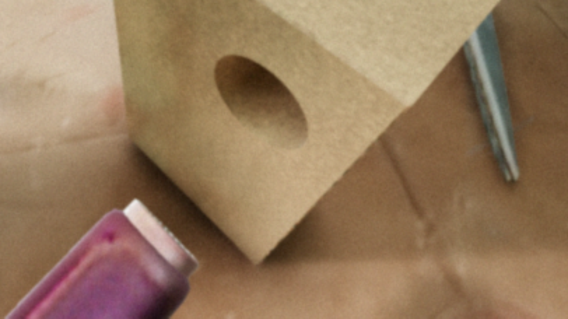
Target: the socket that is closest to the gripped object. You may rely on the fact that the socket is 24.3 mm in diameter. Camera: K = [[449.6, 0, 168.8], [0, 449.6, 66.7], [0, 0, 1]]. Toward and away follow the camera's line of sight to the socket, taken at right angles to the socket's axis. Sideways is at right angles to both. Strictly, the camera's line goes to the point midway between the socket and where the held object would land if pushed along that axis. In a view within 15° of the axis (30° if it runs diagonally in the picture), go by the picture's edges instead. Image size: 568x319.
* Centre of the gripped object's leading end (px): (167, 230)
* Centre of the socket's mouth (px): (257, 103)
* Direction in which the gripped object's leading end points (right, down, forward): [0.70, -0.68, 0.23]
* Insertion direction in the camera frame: [0.72, -0.56, 0.41]
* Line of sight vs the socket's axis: 61°
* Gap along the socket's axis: 30.7 mm
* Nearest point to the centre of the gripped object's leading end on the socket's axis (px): (148, 205)
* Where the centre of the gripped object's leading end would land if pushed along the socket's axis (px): (273, 125)

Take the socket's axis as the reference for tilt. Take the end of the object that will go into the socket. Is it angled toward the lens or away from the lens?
Toward the lens

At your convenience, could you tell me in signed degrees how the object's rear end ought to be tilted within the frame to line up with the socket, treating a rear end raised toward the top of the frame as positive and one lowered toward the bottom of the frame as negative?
+3°

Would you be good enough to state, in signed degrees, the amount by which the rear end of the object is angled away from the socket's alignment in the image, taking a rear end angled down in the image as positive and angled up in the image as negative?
+3°

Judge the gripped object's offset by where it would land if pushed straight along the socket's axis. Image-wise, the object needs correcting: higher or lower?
Higher

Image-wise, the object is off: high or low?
Low
